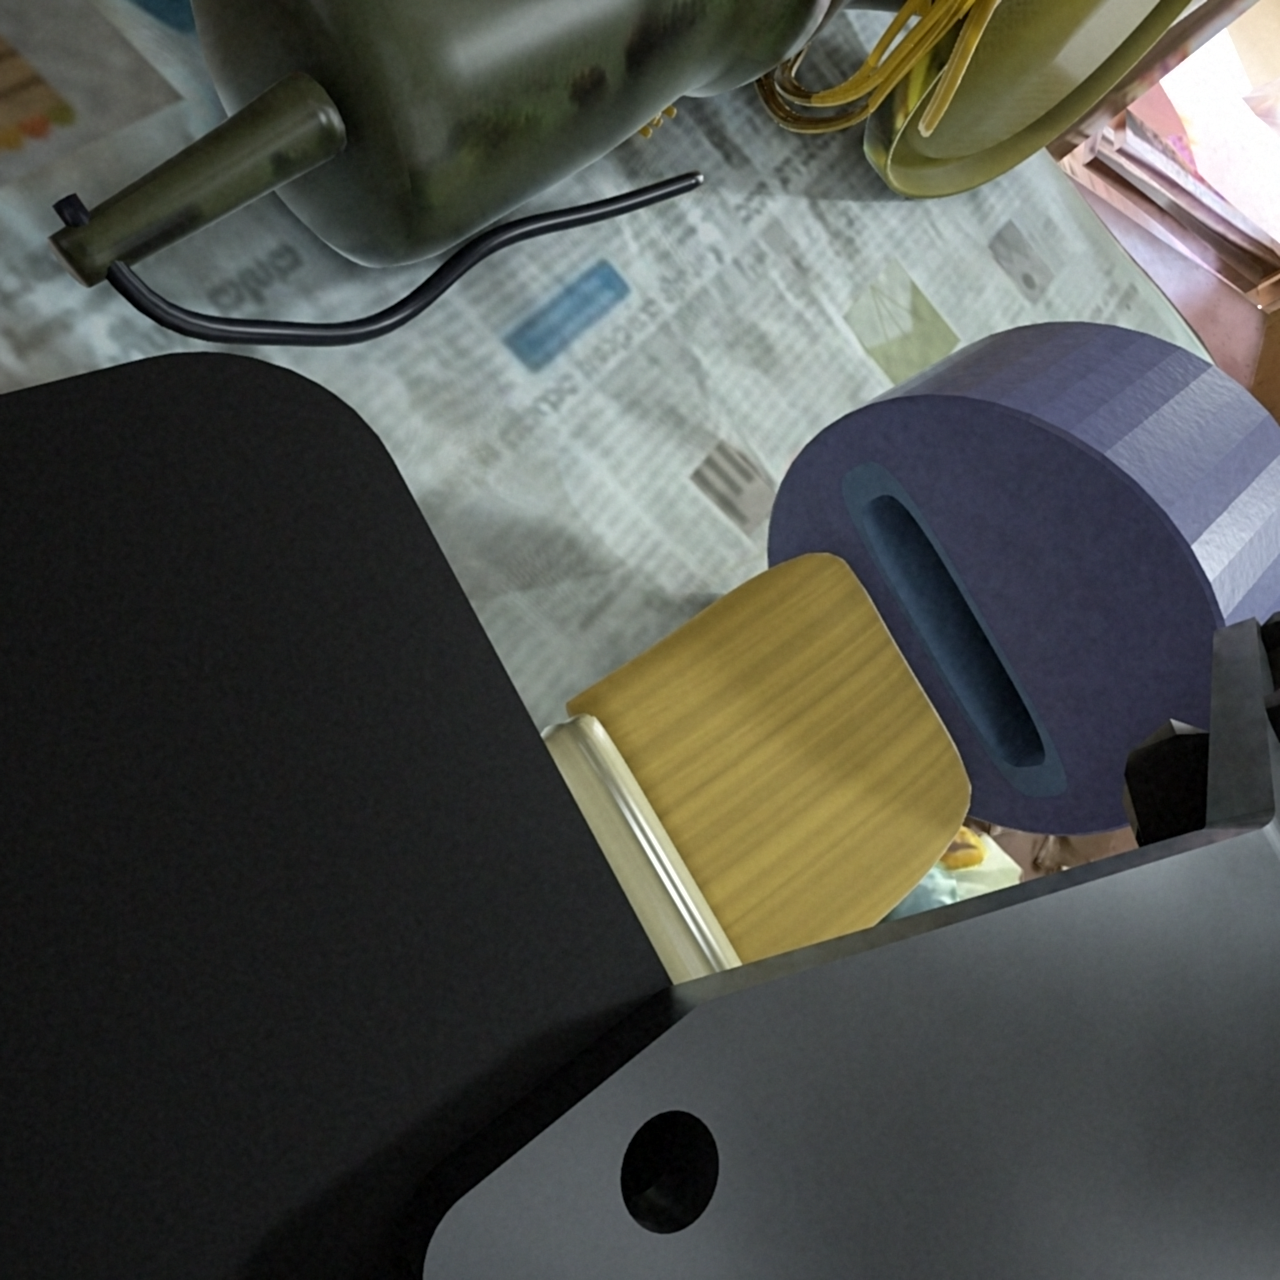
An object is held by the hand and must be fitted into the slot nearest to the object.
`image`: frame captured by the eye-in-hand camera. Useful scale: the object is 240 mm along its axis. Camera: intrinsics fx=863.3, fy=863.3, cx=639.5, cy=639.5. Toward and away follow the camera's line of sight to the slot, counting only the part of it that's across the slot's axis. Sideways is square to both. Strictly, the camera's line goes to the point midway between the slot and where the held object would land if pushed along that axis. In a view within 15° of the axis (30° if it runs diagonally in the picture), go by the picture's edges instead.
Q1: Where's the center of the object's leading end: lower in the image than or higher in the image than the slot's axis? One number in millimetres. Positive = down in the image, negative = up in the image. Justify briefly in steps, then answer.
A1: Leading end at (909, 670), slot at (952, 634)
Gap along the axis ≈ 14.3 mm
Pushed straight in, it lands at (951, 633)
Its miss has a component of 0.8 px up in the image
Scale that way ≈ 5.33 px/mm
Offset = 0.8 / 5.33 = 0.2 mm
Answer: -0.2
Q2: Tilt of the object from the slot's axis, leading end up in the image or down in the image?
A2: down
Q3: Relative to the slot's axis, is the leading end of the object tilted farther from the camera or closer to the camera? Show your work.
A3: If it were straight, the object would be seen about 47° from end-on
It's seen about 51° from end-on
Its back end leans 51 - 47 = 4° farther from the camera, so its leading end points closer to the camera
Answer: closer
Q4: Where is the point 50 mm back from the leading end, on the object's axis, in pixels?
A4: (709, 819)
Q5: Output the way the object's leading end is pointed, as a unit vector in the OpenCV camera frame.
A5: [0.77, -0.46, 0.43]
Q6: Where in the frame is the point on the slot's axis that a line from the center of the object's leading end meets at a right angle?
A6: (910, 670)
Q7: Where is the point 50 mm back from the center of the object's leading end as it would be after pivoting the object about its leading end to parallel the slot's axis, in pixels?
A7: (727, 828)
